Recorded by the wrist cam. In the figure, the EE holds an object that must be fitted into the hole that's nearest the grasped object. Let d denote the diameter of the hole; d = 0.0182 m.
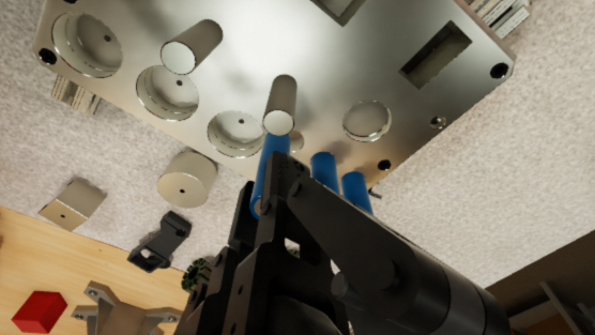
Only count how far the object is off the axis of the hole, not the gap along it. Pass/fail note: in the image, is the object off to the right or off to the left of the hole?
Off to the left
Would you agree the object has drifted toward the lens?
Yes
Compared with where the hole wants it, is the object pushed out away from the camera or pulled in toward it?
Pulled in
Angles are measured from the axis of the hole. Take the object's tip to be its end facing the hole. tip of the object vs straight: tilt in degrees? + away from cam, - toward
+6.1°
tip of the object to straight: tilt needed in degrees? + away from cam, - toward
-6.1°
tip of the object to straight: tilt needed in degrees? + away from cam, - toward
-6.1°
